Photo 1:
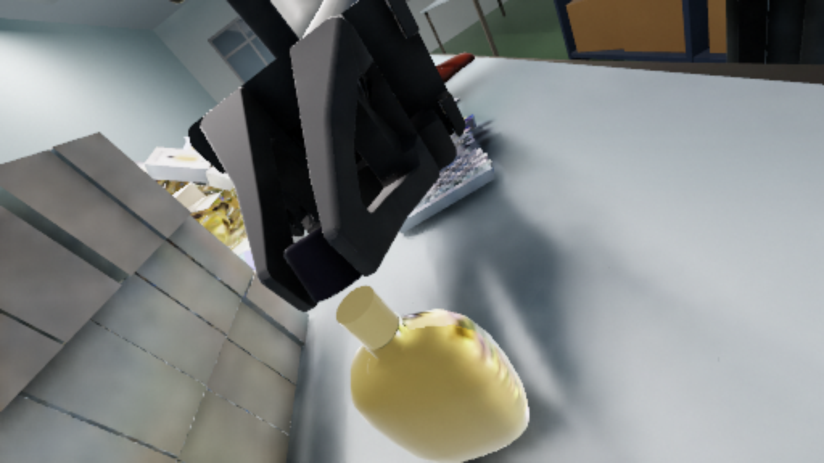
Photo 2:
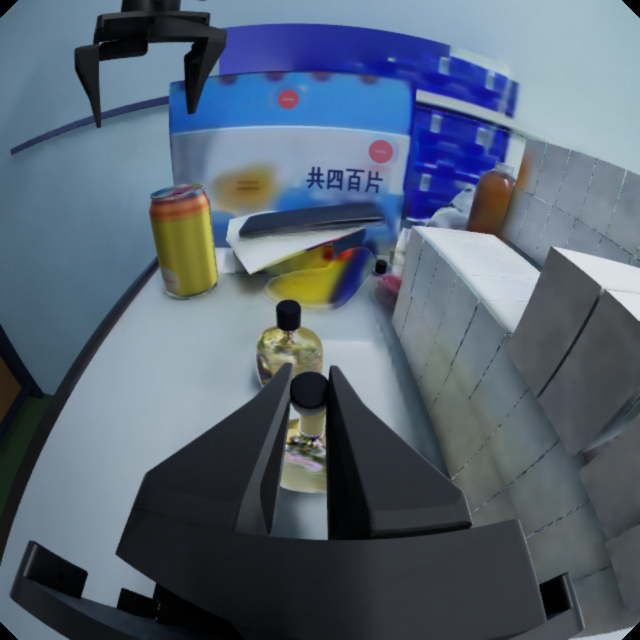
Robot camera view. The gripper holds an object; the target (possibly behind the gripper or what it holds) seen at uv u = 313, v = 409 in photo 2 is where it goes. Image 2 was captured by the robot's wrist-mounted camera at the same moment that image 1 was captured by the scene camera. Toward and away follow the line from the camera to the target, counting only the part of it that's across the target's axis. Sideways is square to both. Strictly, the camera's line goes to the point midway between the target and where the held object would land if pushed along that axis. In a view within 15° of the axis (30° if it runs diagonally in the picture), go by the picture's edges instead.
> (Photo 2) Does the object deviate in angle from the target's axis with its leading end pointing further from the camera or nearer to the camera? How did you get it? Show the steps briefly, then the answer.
Leading end at (309, 398)
10 mm back along its center line: (310, 391)
If it were straight, that would be at (310, 382)
The difference has a component of 8.1 px nearer to the camera
At about 2.03 px/mm, that's 8.1 / 2.03 = 4.0 mm
Its back end leans asin(4.0 / 10) = 24° that way, so its leading end points further from the camera
So: Further
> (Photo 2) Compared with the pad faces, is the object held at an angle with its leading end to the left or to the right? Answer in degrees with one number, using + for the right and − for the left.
0
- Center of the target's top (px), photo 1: (354, 303)
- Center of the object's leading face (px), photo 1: (343, 285)
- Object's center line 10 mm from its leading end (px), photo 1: (320, 249)
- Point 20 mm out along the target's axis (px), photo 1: (300, 248)
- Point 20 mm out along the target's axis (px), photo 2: (314, 377)
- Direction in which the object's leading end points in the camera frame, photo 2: [-0.05, 0.49, 0.87]
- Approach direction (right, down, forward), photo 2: [-0.05, 0.80, 0.60]
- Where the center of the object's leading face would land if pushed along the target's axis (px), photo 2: (309, 408)
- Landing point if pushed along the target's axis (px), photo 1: (360, 302)
